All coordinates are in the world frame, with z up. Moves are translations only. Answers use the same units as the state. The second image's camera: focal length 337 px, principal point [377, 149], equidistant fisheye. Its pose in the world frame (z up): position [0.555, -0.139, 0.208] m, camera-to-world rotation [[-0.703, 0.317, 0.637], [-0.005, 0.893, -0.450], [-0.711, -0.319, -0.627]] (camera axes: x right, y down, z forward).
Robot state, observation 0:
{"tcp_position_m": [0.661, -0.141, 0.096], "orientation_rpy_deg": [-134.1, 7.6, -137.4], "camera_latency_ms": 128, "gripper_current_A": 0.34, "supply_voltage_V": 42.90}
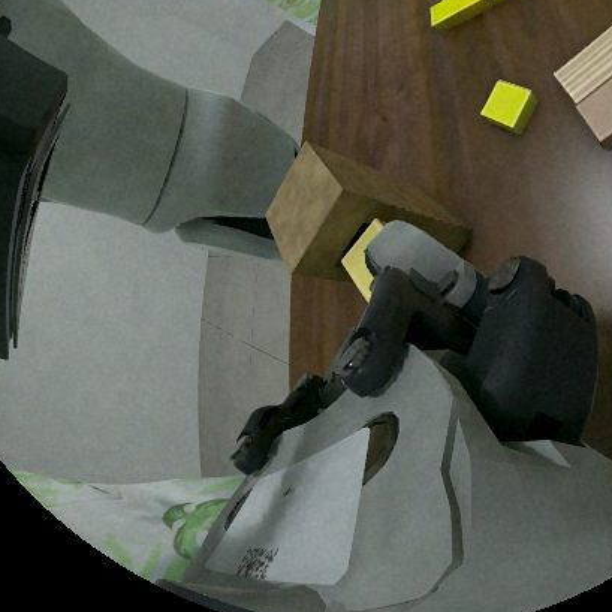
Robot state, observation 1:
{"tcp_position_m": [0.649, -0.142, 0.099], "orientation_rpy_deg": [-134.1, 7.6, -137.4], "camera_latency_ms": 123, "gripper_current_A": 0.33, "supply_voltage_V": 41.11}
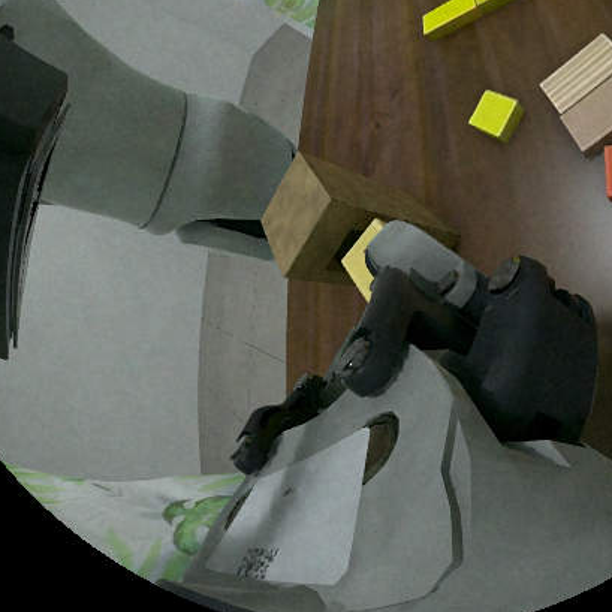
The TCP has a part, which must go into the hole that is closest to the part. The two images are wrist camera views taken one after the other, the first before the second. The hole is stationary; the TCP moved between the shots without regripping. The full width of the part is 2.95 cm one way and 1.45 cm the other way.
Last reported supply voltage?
41.11 V
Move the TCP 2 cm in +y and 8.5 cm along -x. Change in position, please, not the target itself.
[-0.085, 0.020, 0.000]
